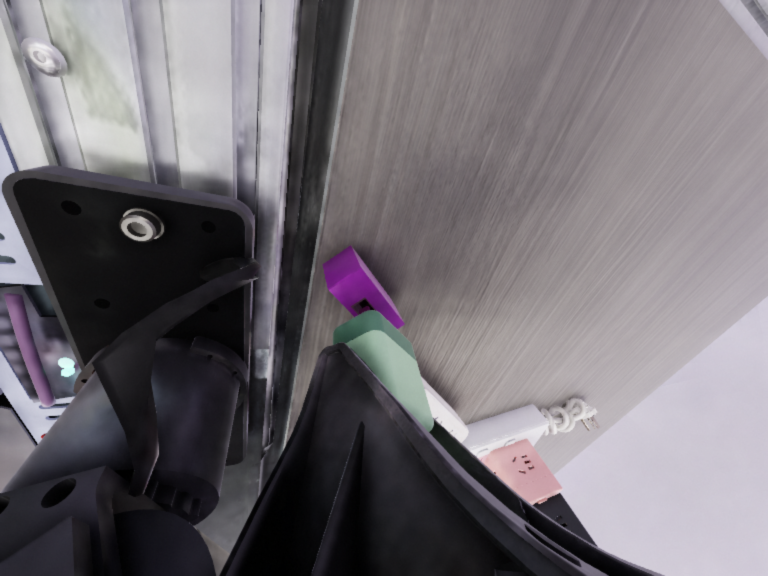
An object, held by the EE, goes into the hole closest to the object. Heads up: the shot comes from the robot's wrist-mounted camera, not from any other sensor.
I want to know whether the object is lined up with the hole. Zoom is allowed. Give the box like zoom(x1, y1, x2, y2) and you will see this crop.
zoom(310, 260, 440, 390)
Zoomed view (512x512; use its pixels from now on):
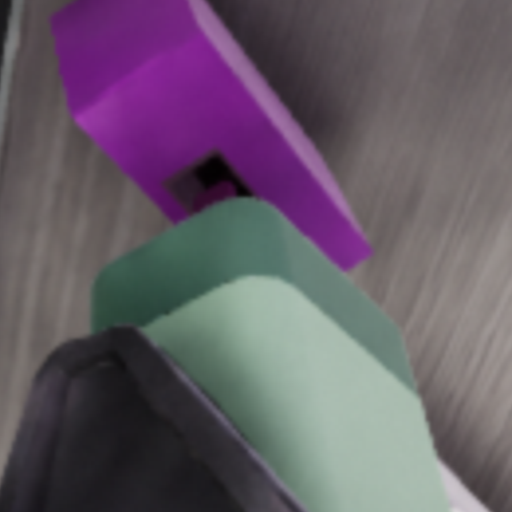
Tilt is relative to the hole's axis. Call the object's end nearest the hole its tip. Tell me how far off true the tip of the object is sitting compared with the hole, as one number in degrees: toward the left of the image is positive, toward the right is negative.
-9.2°
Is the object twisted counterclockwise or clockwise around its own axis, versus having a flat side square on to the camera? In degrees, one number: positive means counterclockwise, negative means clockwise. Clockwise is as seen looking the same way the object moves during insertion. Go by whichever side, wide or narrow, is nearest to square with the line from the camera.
27.9
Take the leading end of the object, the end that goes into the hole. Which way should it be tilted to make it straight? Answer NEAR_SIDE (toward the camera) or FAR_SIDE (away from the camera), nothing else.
FAR_SIDE
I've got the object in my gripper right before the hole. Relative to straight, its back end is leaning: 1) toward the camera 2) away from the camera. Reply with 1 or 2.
2
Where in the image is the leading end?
x=238, y=213
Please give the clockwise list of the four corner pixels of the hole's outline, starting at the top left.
x=168, y=185, x=217, y=153, x=273, y=219, x=227, y=249
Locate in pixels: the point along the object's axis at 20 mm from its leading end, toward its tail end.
x=256, y=328
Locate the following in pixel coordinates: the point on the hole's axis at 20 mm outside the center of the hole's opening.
x=258, y=298
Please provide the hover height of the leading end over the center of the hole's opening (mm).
3
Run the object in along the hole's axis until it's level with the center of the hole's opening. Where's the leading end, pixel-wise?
x=232, y=199
